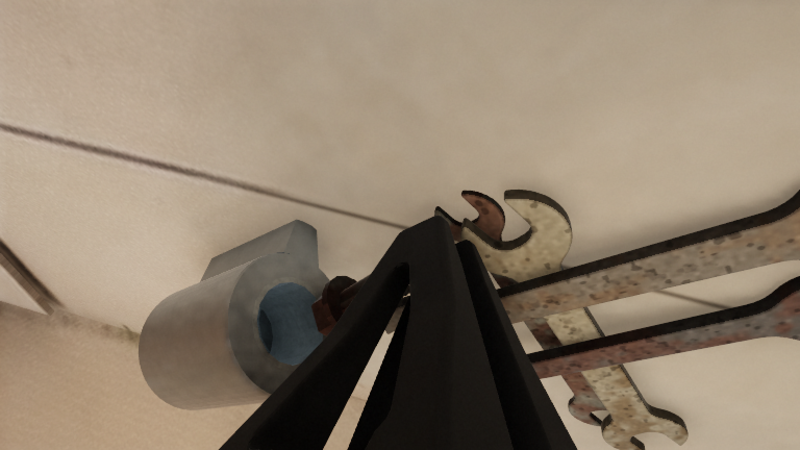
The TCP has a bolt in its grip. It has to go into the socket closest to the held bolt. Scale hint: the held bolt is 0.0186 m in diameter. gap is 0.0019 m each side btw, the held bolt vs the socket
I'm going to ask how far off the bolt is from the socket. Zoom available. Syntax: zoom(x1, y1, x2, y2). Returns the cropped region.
zoom(190, 190, 410, 410)
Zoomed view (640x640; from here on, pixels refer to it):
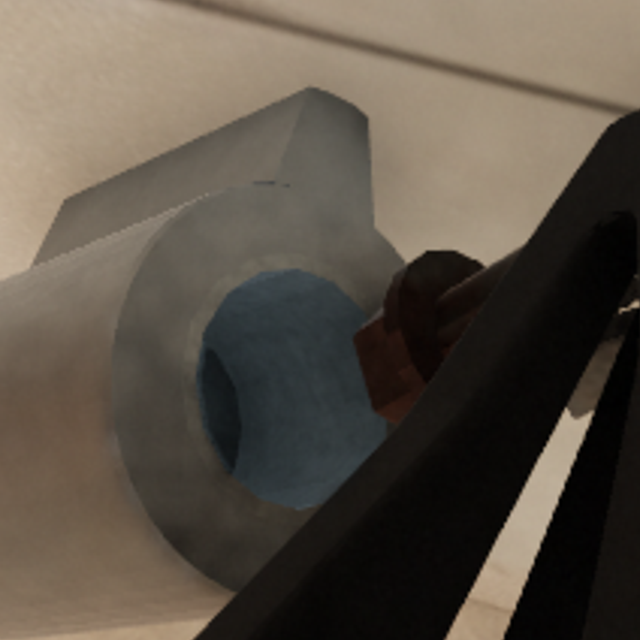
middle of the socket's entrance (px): (298, 385)

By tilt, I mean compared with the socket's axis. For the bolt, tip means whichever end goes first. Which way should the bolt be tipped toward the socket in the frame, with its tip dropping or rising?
rising

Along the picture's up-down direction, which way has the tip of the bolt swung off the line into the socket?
Downward
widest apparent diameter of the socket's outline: 241 px
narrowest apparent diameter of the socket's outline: 191 px

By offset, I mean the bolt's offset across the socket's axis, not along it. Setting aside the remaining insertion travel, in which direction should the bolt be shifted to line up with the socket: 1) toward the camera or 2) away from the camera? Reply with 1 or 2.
1

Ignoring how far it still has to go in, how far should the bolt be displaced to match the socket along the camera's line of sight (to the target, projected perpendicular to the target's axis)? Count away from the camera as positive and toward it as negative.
-11.9 mm
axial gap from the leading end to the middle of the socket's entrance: 2.5 mm
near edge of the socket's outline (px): (198, 410)
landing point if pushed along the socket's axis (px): (393, 376)

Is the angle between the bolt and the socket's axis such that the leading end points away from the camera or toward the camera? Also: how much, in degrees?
5.1° toward

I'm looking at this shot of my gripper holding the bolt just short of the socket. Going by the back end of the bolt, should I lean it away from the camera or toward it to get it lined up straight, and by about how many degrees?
Toward the camera, 5.1°
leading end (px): (410, 372)
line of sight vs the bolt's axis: 49.0°
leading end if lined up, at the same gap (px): (315, 381)
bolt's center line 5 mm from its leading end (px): (443, 352)
